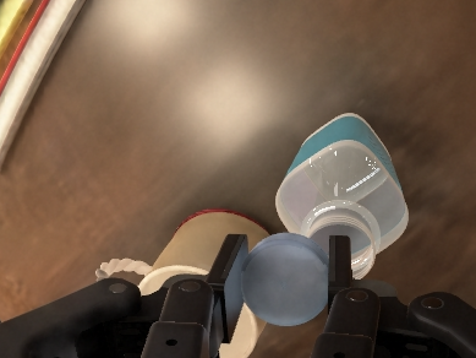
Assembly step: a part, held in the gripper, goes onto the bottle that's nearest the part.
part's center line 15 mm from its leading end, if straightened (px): (282, 294)
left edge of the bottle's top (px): (302, 248)
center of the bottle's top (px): (338, 254)
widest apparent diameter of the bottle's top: 74 px
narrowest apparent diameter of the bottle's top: 64 px
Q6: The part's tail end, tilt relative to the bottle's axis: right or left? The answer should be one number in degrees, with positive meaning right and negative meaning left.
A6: 0.6
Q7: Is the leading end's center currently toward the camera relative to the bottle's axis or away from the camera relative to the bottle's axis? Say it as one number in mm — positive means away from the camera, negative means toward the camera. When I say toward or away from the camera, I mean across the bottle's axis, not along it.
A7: 7.2
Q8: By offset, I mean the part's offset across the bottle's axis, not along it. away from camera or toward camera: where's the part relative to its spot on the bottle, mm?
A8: away from camera, 7.2 mm
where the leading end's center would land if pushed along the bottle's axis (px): (291, 263)
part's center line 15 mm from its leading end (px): (284, 284)
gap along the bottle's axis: 8.5 mm
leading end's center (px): (288, 274)
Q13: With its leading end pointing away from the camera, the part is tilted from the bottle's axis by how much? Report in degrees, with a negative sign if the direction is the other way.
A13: 15.1
